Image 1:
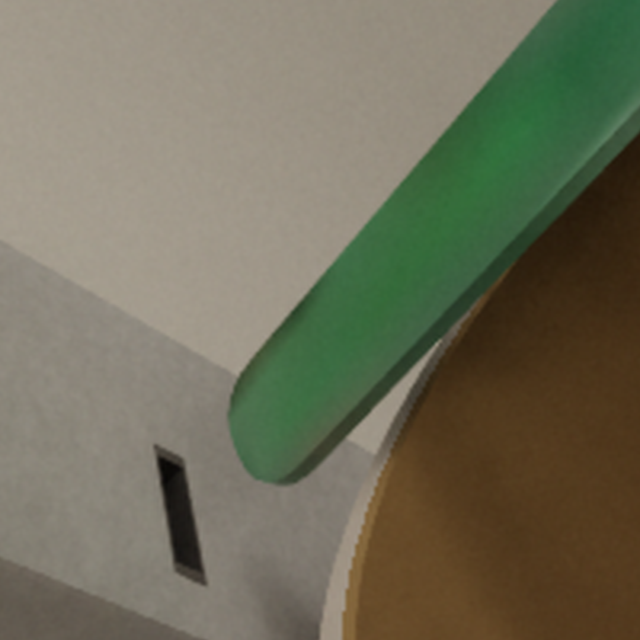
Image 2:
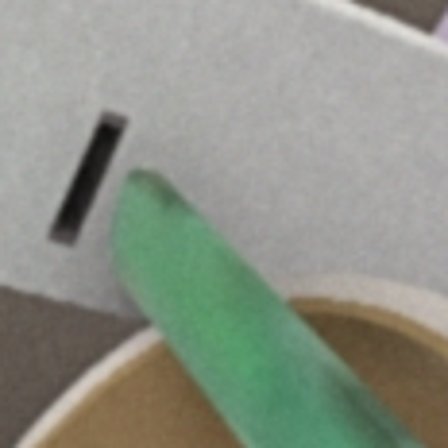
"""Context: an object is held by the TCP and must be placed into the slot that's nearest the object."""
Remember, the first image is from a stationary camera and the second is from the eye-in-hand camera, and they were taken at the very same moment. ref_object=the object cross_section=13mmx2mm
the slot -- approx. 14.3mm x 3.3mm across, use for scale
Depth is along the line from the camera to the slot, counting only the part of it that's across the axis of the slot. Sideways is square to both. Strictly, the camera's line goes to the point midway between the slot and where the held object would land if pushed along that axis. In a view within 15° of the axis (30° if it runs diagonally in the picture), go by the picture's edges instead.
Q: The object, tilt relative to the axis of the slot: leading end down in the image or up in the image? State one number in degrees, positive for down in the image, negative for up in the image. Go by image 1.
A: +4
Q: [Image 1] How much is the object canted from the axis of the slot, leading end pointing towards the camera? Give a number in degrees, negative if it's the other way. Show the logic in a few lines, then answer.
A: If it were straight, the object would be seen about 64° from end-on
It's seen about 59° from end-on
Its back end leans 64 - 59 = 5° closer to the camera, so its leading end points farther from the camera
=> -5
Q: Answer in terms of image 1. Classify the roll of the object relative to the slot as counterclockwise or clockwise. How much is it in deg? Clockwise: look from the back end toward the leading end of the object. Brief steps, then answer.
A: Across its leading end, its midline runs from (228, 416) to (262, 494)
Matched to the slot, that would run from (237, 419) to (252, 491)
So it's rolled about 13° counterclockwise
=> Counterclockwise, 13 degrees
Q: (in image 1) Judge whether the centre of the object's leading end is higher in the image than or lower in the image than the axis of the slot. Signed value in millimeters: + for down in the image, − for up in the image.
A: +0.2
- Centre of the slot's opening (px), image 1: (179, 512)
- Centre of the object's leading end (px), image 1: (244, 454)
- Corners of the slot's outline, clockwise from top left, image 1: (157, 454), (182, 467), (202, 573), (175, 561)
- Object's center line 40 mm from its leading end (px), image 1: (548, 118)
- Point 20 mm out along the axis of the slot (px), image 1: (321, 379)
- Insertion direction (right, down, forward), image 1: [-0.65, 0.59, 0.48]
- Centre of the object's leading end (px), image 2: (123, 207)
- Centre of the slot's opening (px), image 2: (88, 178)
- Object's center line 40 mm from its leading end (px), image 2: (267, 376)
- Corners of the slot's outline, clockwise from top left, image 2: (100, 121), (122, 128), (75, 235), (53, 228)
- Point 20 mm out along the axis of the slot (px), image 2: (161, 247)
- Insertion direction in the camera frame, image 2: [-0.39, -0.26, 0.88]
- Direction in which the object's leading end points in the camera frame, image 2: [-0.29, -0.24, 0.93]
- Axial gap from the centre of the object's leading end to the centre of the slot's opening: 9.2 mm
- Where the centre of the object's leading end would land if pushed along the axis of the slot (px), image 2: (92, 178)
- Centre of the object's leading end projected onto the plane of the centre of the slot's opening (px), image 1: (182, 512)
